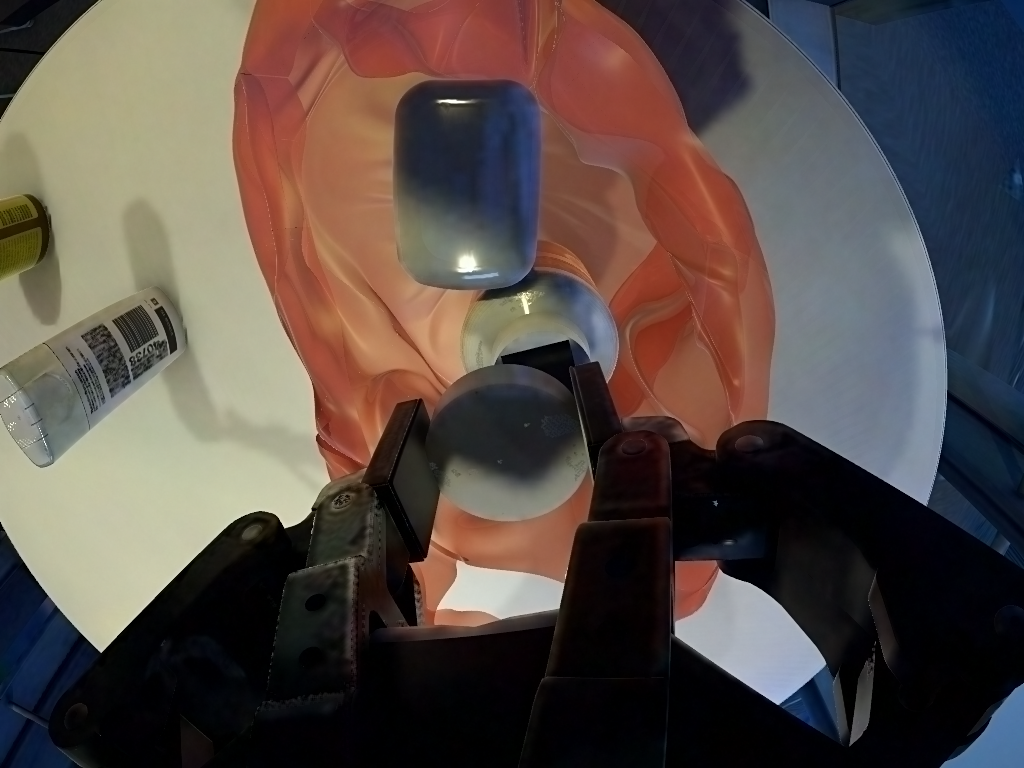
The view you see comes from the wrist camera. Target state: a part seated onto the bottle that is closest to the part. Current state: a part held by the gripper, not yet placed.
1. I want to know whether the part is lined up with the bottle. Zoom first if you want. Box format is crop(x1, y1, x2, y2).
crop(390, 250, 680, 540)
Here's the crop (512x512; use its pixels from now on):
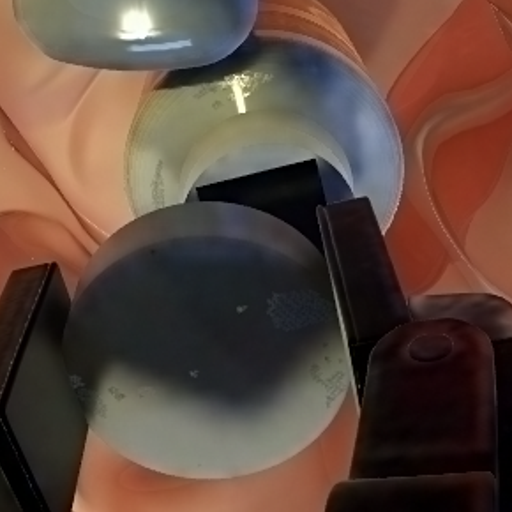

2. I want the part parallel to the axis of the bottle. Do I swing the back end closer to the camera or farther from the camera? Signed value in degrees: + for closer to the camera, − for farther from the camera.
-0.3

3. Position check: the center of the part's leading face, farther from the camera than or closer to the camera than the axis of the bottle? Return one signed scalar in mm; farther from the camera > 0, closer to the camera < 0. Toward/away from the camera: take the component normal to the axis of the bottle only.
1.0

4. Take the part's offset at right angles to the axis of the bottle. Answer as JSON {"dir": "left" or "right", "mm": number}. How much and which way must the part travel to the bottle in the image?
{"dir": "right", "mm": 10.4}

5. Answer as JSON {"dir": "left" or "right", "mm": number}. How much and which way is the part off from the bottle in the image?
{"dir": "left", "mm": 10.4}
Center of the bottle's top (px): (270, 227)
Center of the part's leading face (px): (207, 327)
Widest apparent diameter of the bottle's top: 180 px
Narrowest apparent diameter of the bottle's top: 160 px
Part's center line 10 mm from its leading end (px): (206, 365)
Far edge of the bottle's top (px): (271, 305)
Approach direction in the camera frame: [0.01, -0.44, 0.90]
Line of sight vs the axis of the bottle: 25.6 deg
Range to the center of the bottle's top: 15.6 cm
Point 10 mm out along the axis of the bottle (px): (273, 253)
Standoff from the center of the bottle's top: 30.5 mm
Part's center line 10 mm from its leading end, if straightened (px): (206, 366)
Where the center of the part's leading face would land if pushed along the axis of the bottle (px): (210, 234)
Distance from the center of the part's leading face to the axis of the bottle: 10.5 mm
